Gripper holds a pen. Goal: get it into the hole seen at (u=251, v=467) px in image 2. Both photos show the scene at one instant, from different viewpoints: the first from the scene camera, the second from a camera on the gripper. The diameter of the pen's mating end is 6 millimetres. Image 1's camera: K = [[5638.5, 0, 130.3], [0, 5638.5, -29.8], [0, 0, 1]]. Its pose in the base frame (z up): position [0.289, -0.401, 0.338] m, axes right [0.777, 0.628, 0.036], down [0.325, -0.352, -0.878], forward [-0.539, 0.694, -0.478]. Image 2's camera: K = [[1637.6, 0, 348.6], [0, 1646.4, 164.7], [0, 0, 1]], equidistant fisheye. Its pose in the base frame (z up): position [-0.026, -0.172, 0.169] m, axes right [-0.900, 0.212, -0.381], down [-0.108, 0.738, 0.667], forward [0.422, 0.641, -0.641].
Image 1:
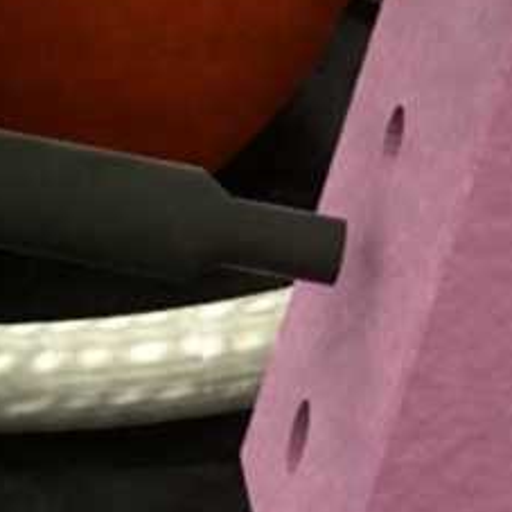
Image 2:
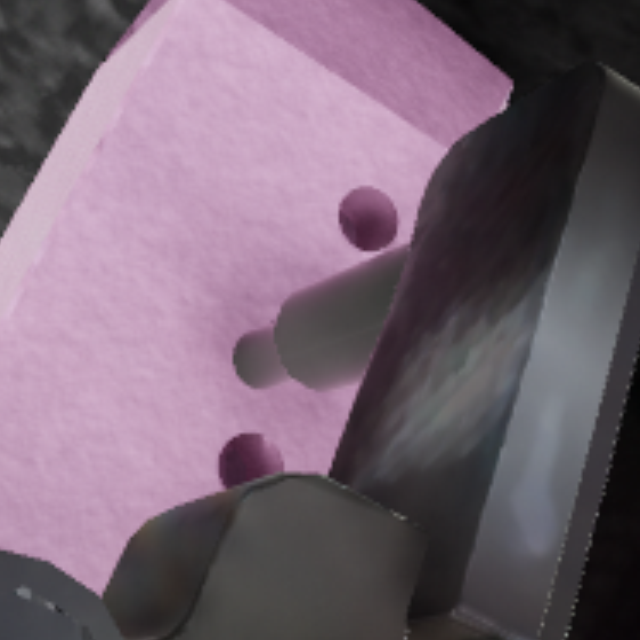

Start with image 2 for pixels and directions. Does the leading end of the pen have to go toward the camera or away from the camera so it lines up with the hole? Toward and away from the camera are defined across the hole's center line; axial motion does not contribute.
toward

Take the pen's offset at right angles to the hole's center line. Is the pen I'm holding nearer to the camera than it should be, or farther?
It's farther than it should be.

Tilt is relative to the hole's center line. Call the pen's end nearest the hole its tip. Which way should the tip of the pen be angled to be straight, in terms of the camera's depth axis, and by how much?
Away from the camera, 4°

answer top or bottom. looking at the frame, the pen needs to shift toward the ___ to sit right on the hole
bottom

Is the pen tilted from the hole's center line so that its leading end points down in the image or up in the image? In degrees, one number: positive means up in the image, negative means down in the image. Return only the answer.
-1

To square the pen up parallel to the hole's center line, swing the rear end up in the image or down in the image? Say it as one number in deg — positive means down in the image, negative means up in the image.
+1
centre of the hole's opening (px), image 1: (391, 143)
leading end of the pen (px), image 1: (338, 252)
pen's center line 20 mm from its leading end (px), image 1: (114, 210)
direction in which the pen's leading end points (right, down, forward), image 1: [0.98, 0.19, 0.11]
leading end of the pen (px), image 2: (260, 360)
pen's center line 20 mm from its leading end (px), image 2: (361, 324)
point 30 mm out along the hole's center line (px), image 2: (388, 442)
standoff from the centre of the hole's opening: 0.0027 m
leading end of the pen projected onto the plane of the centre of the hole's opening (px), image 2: (250, 363)
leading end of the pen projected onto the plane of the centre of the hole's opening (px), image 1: (368, 259)

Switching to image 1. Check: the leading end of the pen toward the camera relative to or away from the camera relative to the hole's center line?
toward
